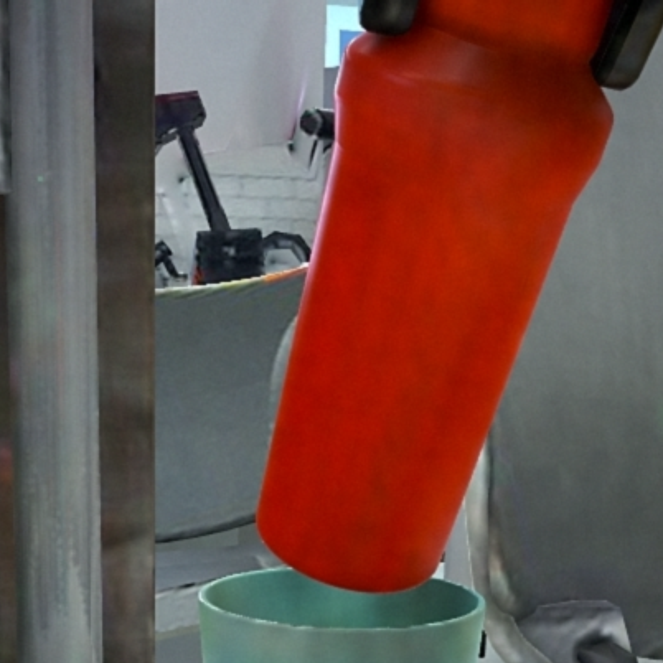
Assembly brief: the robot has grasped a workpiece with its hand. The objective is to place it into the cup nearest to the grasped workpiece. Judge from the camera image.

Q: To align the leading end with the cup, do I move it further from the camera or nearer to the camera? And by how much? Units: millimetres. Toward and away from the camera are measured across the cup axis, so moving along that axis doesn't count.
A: Further, 2.1 mm
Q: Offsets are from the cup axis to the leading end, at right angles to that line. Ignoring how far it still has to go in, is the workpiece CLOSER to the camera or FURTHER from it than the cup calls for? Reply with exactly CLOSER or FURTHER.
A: CLOSER
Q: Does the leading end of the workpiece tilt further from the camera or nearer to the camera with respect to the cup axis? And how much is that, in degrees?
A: Further, 20 deg
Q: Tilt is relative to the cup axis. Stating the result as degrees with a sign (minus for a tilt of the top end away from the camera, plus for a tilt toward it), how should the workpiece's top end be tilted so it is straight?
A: -20°
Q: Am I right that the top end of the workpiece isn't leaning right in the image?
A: No
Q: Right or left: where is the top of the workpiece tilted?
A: right
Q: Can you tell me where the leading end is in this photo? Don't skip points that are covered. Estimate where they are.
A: (346, 543)
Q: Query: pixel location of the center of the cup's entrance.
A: (341, 594)
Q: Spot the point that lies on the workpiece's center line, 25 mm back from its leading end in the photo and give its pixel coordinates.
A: (385, 408)
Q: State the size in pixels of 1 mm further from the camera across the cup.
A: 1.3
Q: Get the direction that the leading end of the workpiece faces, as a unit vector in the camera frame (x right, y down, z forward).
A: [-0.22, 0.84, 0.49]
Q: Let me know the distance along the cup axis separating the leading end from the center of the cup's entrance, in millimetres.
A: 9.1 mm
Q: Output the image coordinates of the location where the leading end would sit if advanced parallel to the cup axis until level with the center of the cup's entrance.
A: (344, 597)
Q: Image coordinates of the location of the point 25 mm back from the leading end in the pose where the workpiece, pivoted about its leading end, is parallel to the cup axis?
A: (350, 391)
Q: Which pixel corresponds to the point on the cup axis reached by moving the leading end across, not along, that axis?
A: (342, 541)
